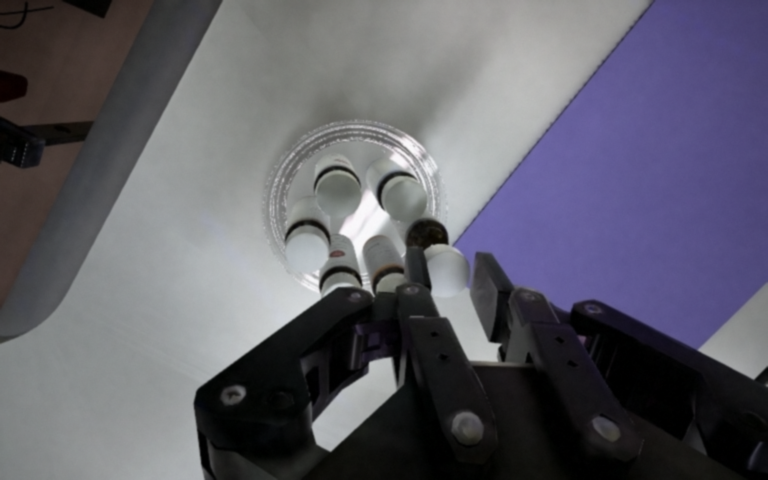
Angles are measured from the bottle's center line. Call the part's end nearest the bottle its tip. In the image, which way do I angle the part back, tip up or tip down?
Tip up
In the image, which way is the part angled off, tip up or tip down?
Tip down
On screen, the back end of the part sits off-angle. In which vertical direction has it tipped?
Up
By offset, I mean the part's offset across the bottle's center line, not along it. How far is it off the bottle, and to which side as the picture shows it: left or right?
4.0 mm to the left
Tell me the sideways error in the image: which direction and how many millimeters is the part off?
Left, 4.0 mm
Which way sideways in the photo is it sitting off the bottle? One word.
left
